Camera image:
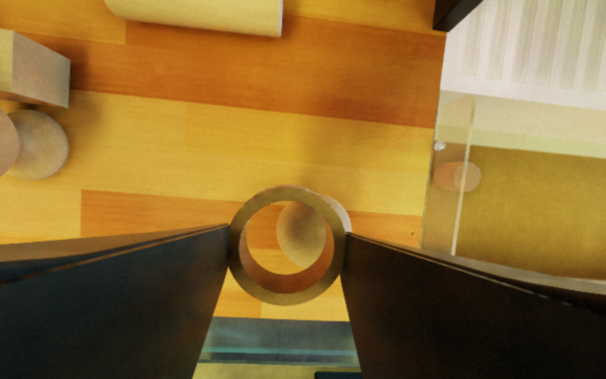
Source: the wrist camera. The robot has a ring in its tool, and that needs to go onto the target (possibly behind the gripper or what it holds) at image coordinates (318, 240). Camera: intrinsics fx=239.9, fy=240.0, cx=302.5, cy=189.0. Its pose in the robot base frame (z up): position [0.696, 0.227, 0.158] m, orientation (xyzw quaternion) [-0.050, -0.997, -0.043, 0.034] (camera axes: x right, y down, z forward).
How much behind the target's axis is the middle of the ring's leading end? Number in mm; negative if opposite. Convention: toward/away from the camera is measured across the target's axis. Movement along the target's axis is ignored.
-10.4
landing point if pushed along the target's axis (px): (286, 227)
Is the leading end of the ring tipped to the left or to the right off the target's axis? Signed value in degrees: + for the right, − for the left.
-1
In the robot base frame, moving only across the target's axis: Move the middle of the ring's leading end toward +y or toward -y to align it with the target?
+y
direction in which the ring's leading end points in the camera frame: [-0.08, -0.08, 0.99]
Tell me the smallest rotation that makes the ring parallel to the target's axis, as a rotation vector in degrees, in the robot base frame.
[0, 1, 0]
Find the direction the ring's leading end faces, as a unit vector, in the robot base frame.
[0.01, 0.01, -1.00]
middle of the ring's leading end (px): (286, 235)
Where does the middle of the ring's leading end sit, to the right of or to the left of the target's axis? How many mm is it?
left, 12.8 mm
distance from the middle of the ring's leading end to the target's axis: 16.5 mm
